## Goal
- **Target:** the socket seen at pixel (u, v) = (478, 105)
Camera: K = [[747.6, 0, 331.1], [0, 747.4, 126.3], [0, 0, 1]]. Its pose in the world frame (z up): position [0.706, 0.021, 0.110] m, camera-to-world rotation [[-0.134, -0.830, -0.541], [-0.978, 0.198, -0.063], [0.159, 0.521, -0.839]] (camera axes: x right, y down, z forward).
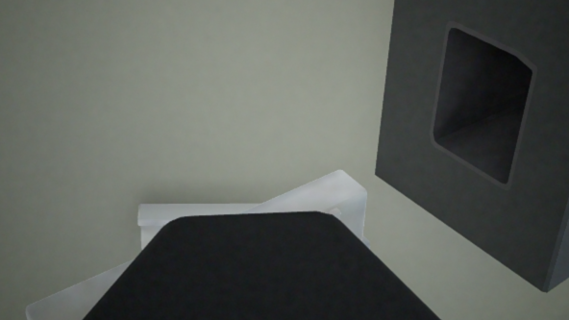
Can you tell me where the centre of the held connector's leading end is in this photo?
(358, 209)
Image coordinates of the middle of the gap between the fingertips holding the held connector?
(253, 264)
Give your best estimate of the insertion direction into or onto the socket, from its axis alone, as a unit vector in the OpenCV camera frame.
[0.77, -0.29, 0.57]
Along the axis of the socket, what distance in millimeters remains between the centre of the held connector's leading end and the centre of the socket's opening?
9 mm
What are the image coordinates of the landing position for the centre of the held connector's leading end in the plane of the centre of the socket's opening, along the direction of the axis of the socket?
(423, 178)
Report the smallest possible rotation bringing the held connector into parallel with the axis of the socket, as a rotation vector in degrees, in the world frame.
[2, 1, -2]
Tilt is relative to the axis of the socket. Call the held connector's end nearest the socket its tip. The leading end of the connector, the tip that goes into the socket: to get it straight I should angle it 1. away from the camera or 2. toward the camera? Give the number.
1
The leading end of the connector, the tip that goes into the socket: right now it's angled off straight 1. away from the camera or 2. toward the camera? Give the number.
2
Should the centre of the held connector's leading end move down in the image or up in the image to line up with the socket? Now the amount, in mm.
4 mm up
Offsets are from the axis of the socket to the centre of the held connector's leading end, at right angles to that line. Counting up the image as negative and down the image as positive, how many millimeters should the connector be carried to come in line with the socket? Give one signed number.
-4 mm
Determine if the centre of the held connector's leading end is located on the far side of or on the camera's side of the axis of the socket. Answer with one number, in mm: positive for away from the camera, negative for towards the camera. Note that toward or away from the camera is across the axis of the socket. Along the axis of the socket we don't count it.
12
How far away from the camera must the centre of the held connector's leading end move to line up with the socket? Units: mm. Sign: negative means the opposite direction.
-12
